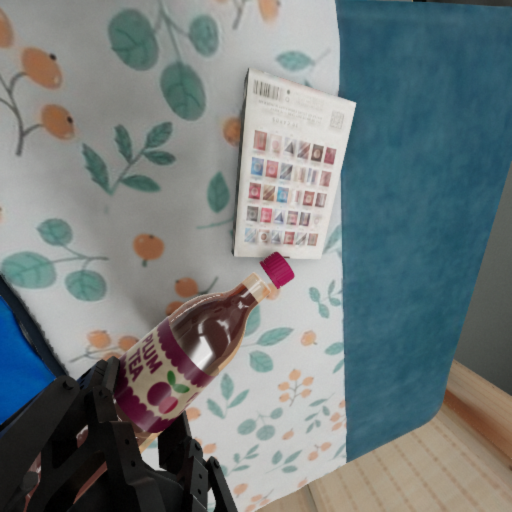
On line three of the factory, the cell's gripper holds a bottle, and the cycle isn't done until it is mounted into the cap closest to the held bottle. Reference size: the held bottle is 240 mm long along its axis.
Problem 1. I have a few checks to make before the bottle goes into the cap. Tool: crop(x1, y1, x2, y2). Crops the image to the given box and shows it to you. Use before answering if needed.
crop(190, 250, 300, 360)
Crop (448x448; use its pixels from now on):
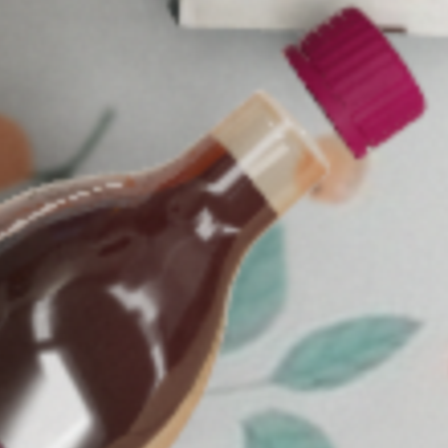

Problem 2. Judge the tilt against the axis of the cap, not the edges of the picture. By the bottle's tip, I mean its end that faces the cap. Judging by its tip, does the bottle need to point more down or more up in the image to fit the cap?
down

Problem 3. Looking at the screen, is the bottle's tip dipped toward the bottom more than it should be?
No

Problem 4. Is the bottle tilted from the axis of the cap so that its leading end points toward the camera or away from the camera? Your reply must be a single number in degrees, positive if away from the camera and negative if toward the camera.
13

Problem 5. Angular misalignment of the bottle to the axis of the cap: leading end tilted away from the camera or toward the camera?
away

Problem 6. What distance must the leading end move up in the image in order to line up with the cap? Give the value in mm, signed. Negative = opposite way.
1.3

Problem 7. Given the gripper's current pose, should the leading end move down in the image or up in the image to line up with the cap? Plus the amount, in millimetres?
up, 1.3 mm

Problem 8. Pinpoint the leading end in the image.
(292, 130)

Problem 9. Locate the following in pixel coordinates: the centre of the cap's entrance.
(319, 104)

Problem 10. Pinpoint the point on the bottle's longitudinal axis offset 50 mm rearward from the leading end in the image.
(127, 284)

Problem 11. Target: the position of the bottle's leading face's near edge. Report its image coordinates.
(300, 123)

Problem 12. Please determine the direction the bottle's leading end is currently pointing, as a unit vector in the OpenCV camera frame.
[0.73, -0.63, 0.25]

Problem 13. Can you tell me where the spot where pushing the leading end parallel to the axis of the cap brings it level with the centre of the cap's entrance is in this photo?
(322, 109)
